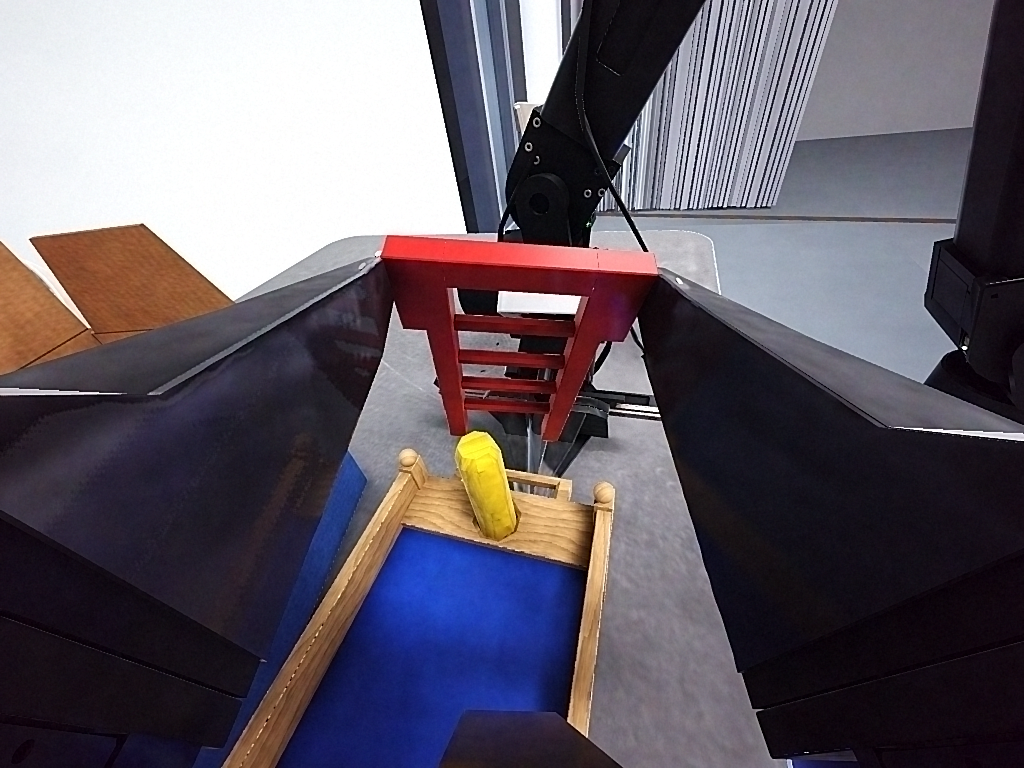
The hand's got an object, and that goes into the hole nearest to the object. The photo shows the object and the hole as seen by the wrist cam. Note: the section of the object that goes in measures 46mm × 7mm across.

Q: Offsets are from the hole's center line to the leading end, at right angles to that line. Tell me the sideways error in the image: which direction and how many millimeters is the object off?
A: Right, 2.2 mm
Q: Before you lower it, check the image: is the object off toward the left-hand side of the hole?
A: No
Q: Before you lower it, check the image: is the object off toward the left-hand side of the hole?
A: No
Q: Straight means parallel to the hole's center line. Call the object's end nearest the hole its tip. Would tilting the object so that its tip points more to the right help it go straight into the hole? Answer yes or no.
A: yes
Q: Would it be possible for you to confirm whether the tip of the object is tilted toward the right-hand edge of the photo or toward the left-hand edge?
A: It is tilted toward the left-hand edge.
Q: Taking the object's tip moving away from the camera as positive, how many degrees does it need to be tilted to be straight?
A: -21.2°
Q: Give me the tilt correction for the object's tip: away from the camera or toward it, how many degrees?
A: Toward the camera, 21.2°
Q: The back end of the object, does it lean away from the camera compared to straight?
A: No
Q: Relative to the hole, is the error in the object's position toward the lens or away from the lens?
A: Toward the lens
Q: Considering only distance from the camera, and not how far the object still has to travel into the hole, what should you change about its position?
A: Move it farther from the camera
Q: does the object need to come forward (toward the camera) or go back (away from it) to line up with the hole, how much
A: back, 3.0 mm
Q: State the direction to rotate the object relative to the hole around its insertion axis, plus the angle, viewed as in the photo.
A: clockwise, 13.9°
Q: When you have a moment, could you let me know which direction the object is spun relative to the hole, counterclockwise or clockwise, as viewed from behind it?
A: Counterclockwise
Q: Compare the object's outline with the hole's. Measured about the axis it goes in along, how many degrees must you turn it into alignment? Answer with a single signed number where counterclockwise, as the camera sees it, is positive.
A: -13.9 degrees
